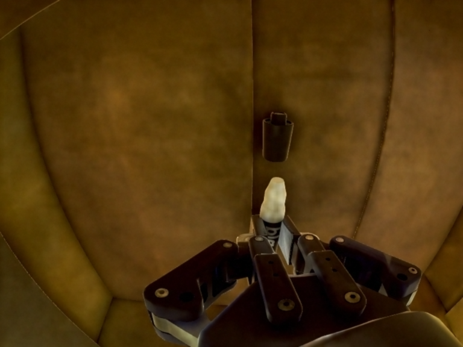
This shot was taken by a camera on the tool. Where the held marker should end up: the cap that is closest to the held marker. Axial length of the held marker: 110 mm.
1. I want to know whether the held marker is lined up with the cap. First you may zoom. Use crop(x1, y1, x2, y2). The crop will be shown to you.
crop(240, 140, 340, 240)
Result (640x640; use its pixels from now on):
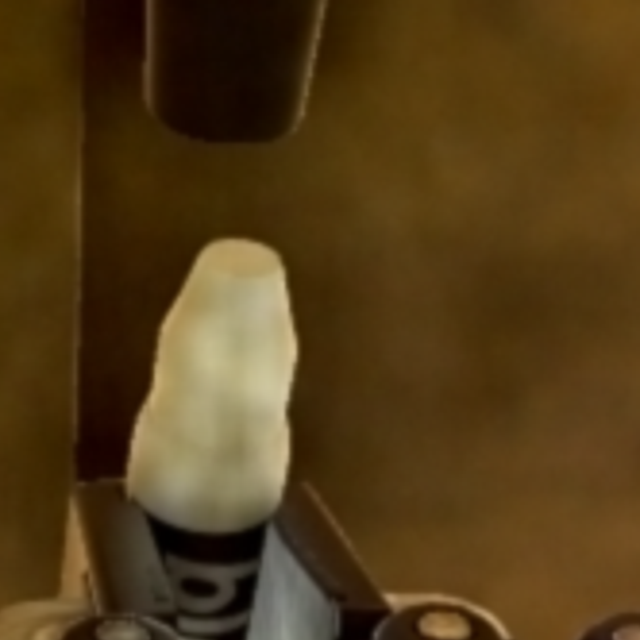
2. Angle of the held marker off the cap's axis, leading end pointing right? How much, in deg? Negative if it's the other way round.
+1
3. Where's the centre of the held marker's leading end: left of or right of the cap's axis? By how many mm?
3.5 mm right
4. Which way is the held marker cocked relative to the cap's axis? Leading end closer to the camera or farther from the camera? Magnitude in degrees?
1° farther
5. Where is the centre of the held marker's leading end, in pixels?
(241, 258)
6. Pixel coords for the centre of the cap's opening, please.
(223, 110)
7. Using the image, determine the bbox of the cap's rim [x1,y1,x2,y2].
[148, 81, 298, 141]
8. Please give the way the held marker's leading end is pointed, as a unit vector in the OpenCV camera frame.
[0.04, -0.89, -0.46]
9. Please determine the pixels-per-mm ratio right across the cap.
10.2
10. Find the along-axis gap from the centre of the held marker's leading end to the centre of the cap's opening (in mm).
15.0
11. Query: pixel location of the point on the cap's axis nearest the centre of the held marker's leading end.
(208, 245)
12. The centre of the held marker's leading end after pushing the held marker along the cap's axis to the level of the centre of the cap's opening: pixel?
(259, 121)
